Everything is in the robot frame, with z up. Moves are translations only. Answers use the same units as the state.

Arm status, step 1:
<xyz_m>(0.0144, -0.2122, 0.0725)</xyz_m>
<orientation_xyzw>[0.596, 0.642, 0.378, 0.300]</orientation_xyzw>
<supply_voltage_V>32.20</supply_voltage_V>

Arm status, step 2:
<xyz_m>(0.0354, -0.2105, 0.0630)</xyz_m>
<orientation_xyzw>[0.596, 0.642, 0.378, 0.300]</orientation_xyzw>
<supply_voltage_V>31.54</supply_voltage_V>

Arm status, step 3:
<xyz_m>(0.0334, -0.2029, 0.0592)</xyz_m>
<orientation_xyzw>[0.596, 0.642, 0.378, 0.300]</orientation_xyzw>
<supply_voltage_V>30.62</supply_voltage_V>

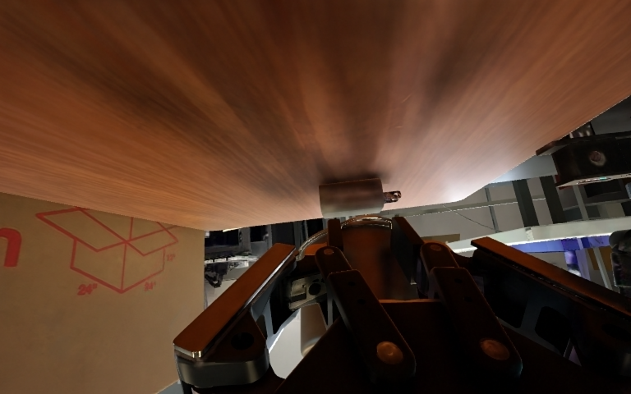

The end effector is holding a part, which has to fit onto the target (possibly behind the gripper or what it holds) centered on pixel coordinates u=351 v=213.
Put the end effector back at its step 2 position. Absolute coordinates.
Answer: (0.0354, -0.2105, 0.0630)

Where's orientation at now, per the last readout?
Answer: [0.596, 0.642, 0.378, 0.300]
